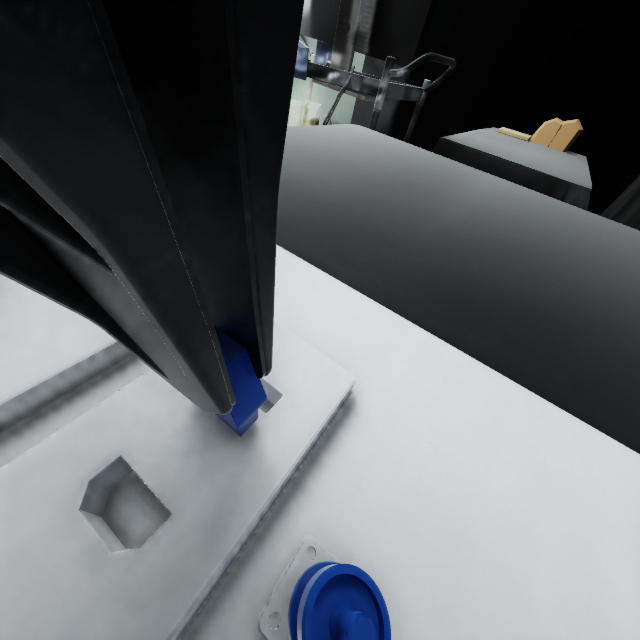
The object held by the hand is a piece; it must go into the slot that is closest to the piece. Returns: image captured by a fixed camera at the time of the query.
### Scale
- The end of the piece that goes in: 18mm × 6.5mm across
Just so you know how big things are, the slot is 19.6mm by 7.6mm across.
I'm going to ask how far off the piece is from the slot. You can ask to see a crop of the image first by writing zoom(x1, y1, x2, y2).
zoom(120, 330, 360, 570)
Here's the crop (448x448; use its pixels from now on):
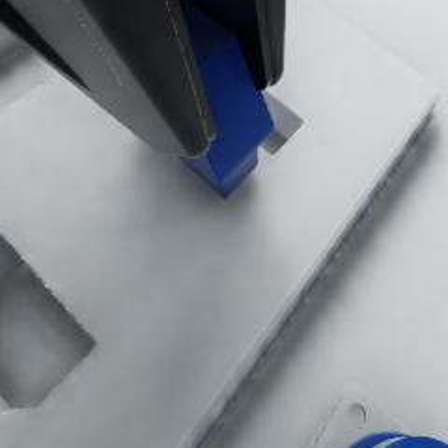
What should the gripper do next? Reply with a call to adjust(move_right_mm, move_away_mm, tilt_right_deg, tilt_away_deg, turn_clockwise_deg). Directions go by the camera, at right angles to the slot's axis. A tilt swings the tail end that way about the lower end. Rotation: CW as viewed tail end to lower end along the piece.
adjust(7.2, 6.5, 1, -1, 0)
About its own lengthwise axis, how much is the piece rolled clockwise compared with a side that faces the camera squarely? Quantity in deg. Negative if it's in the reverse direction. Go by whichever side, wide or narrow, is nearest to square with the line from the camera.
-32
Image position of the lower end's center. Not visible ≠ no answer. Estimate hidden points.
(197, 142)
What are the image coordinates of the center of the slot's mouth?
(243, 101)
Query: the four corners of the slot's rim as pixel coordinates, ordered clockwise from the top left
(182, 81), (218, 53), (305, 121), (272, 156)
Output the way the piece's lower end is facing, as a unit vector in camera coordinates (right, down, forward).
[-0.17, 0.69, 0.71]
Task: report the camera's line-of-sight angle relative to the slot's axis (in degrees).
29°
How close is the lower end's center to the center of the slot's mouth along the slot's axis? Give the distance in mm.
1.6 mm
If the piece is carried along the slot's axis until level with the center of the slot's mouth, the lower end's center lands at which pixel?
(198, 147)
